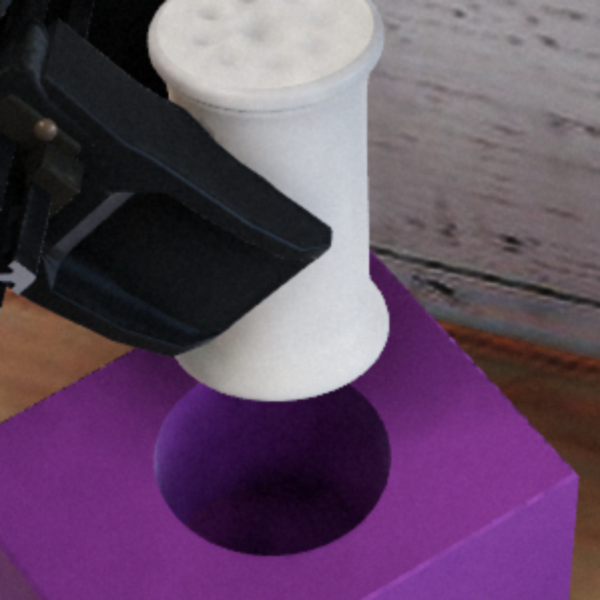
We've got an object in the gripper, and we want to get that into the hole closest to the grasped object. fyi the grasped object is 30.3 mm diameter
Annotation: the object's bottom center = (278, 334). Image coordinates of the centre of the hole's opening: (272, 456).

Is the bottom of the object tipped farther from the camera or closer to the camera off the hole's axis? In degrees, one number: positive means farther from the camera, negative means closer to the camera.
-13
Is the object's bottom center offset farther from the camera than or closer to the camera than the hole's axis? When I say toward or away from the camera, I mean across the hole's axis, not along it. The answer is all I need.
Farther
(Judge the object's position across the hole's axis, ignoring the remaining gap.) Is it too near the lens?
No
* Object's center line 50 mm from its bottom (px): (265, 31)
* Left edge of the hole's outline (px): (153, 461)
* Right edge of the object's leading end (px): (388, 329)
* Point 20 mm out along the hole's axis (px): (268, 370)
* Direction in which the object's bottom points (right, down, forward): [0.06, 0.79, 0.61]
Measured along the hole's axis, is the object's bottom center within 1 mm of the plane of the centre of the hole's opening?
No
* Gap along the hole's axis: 15.5 mm
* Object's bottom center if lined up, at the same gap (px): (269, 390)
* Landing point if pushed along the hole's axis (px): (280, 401)
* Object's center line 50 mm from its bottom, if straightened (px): (269, 92)
